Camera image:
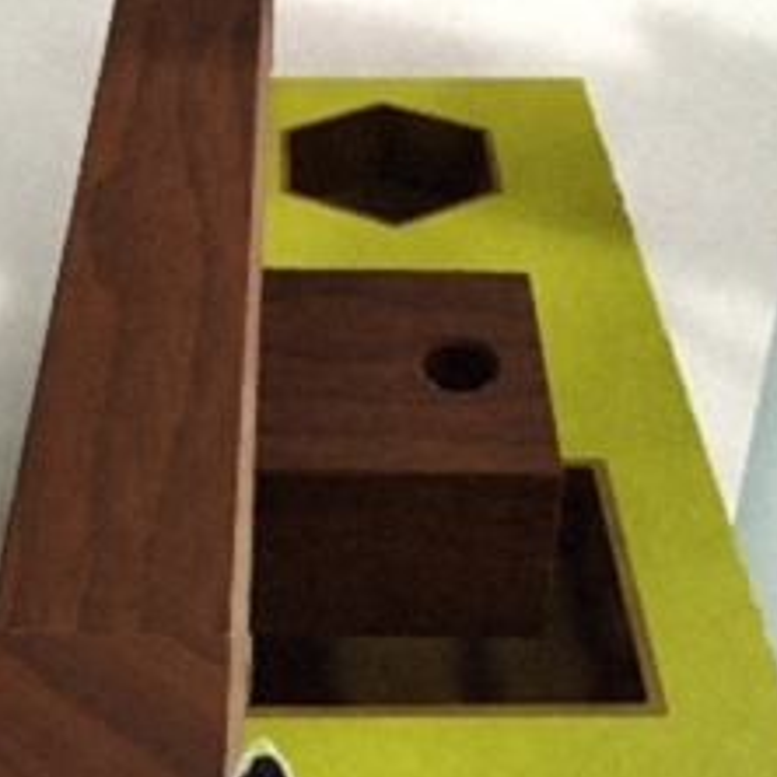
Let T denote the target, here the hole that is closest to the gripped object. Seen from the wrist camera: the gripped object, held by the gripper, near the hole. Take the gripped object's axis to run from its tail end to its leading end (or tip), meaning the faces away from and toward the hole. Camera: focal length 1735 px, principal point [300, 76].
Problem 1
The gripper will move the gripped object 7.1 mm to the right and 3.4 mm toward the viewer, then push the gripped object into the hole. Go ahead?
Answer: No. Tilt the gripped object's tail end 3° away from the viewer, pivoting on its leading end. Then make that move, and guide it straight in.
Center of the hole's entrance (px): [434, 576]
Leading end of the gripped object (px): [361, 522]
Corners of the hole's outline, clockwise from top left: [251, 467], [592, 466], [649, 704], [246, 706]
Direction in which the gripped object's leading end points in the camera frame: [-0.02, 0.86, 0.52]
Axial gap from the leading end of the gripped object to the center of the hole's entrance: 3.0 mm
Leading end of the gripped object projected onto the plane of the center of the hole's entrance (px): [360, 546]
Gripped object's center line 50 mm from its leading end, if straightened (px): [374, 60]
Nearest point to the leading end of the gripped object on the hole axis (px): [435, 552]
